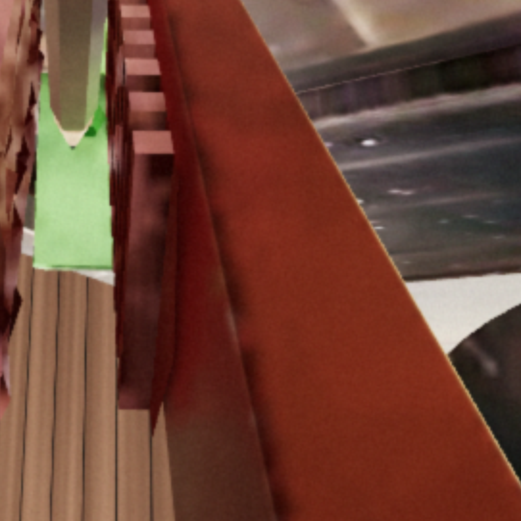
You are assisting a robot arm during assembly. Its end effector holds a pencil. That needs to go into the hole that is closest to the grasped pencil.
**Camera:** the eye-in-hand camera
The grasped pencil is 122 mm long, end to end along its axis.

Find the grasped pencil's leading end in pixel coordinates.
[72, 148]
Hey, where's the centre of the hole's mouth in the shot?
[83, 116]
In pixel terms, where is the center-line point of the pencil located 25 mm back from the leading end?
[73, 92]
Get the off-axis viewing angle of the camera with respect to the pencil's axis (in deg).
18.8
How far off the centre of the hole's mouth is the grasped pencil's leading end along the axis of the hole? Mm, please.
Unclear from nearly end-on: about 0 to 3 mm. A side view would settle it.
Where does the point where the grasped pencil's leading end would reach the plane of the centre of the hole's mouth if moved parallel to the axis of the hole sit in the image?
[72, 148]
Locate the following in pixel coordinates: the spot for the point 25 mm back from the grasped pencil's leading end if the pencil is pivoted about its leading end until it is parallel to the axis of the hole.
[70, 119]
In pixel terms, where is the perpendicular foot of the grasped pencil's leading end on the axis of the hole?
[83, 116]
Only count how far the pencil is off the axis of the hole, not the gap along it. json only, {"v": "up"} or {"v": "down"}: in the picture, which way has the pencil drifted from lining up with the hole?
{"v": "down"}
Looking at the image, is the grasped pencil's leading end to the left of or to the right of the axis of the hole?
left
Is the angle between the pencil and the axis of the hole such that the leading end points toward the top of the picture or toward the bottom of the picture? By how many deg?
9.5° down
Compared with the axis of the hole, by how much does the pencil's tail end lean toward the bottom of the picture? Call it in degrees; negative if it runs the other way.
-9.5
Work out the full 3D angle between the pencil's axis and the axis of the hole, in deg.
9.5
